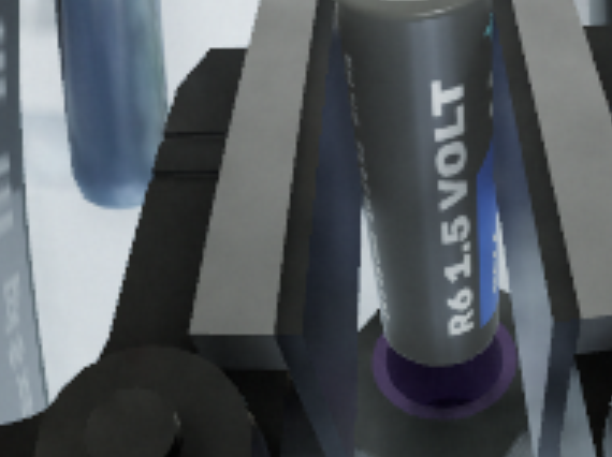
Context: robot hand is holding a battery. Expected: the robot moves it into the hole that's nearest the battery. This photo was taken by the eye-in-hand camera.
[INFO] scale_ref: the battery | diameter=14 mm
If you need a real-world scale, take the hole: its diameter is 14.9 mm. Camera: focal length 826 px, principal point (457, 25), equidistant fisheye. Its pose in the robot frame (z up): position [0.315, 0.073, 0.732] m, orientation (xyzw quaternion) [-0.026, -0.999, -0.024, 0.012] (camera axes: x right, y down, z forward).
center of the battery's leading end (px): (440, 322)
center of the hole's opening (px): (444, 358)
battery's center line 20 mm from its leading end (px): (430, 208)
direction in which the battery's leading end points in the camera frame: [0.04, 0.84, 0.54]
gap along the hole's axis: 7 mm
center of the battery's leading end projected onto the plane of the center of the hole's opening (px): (443, 354)
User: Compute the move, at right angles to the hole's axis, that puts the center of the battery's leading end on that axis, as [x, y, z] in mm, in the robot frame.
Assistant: [-0.1, 0.3, 0.5]
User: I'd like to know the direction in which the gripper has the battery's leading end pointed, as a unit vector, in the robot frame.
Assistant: [-0.01, 0.87, -0.50]
